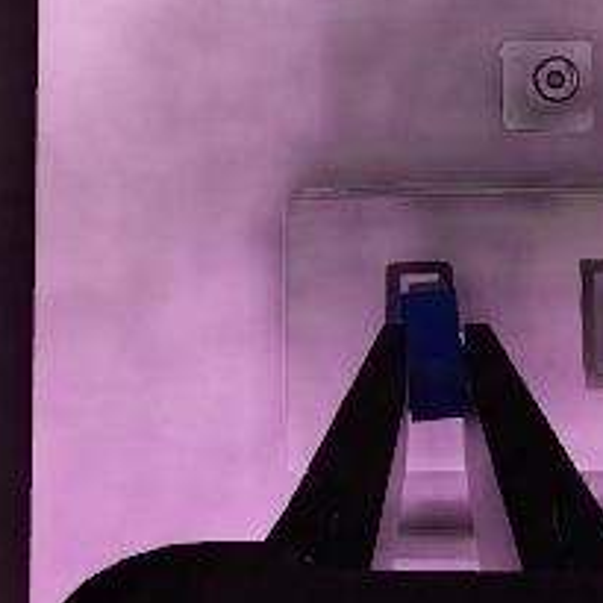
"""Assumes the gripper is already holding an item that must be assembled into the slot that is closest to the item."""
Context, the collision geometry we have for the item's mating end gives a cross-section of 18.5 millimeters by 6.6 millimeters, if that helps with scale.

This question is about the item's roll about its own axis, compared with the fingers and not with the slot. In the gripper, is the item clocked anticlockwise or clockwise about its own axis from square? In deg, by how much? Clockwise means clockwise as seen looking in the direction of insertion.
7° anticlockwise
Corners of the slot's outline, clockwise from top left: (399, 274), (439, 274), (441, 382), (400, 382)
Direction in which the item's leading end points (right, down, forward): [-0.01, -0.08, 1.00]
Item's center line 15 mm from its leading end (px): (435, 363)
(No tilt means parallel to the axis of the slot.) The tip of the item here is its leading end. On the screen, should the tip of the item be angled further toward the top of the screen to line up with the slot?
No
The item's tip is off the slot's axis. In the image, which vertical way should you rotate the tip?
Down
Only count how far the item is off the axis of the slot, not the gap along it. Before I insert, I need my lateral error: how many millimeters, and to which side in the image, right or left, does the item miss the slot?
2 mm, right
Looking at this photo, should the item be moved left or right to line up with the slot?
It should be moved left.
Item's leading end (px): (432, 331)
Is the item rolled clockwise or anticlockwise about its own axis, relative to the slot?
Anticlockwise
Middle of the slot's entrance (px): (420, 328)
